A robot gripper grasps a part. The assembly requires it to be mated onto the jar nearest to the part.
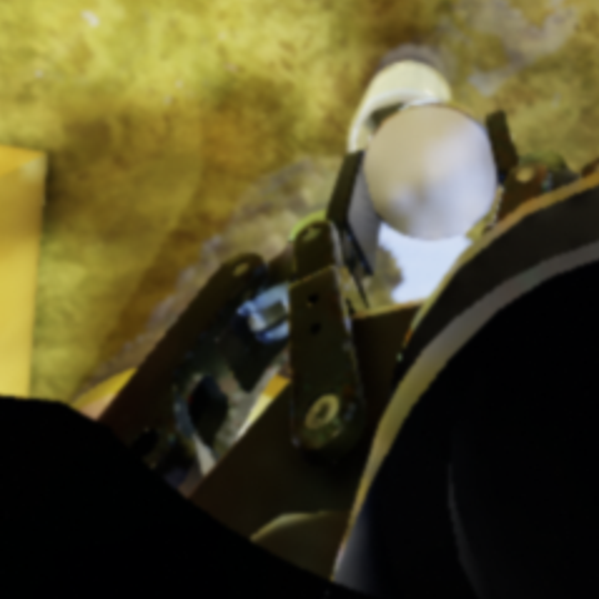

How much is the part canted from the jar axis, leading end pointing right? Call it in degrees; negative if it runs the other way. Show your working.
Leading end at (435, 164)
10 mm back along its center line: (430, 170)
If it were straight, that would be at (435, 175)
The difference has a component of 5.3 px left
At about 3.14 px/mm, that's 5.3 / 3.14 = 1.7 mm
Its tail end leans asin(1.7 / 10) = 10° that way, so its leading end points right
=> 10

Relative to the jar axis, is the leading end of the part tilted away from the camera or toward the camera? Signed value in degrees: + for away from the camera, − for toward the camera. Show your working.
Leading end at (435, 164)
10 mm back along its center line: (430, 170)
If it were straight, that would be at (435, 175)
The difference has a component of 3.9 px toward the camera
At about 3.01 px/mm, that's 3.9 / 3.01 = 1.3 mm
Its tail end leans asin(1.3 / 10) = 7° that way, so its leading end points away from the camera
=> 7
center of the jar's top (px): (401, 152)
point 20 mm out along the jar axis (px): (399, 171)

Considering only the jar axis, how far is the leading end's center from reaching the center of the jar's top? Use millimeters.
Hard to tell at this size: roughly 7 to 28 mm. A closer look would help.
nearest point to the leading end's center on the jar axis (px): (400, 164)
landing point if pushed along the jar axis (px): (434, 152)
